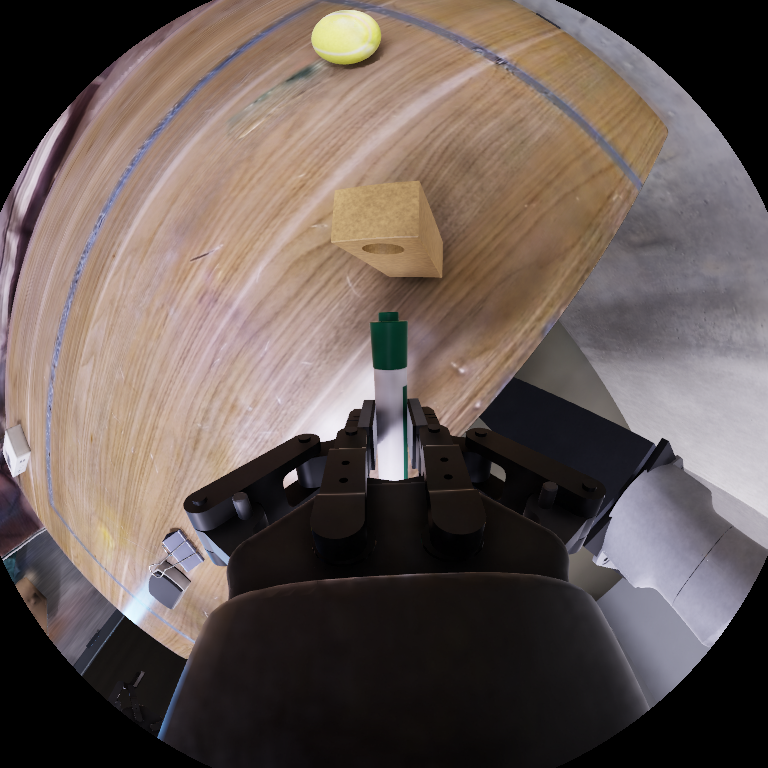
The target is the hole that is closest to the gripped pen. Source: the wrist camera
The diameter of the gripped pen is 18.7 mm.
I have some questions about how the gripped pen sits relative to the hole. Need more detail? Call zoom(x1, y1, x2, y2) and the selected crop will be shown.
zoom(270, 180, 580, 490)
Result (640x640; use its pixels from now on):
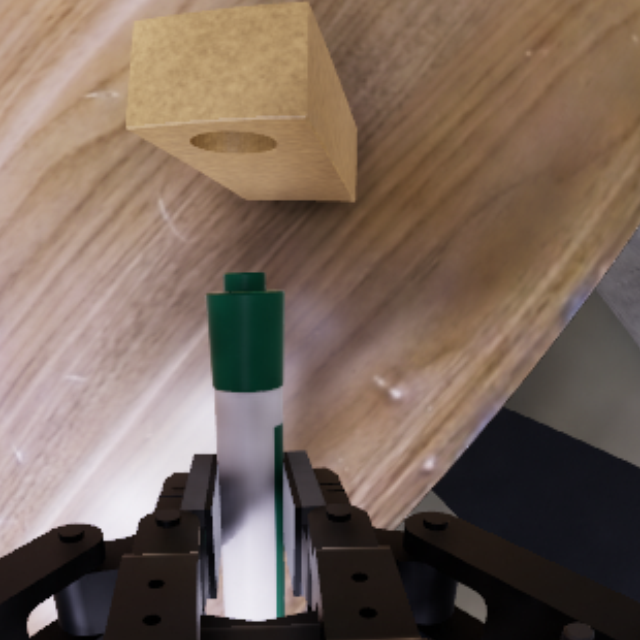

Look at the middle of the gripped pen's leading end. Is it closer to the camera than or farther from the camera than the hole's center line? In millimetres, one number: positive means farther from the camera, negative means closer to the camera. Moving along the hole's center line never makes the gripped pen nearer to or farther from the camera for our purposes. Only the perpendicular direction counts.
0.1

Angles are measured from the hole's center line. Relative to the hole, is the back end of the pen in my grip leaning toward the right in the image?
Yes

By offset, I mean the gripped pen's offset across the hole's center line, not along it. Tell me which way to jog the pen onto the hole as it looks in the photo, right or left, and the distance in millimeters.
Left, 3.7 millimeters

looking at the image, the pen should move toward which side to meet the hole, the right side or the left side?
the left side
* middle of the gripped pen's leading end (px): [244, 272]
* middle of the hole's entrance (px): [233, 143]
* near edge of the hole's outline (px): [233, 131]
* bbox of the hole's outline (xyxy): [190, 130, 277, 153]
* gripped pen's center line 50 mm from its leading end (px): [250, 475]
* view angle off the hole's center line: 75°
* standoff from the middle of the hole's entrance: 31.4 mm
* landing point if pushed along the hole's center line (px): [249, 143]
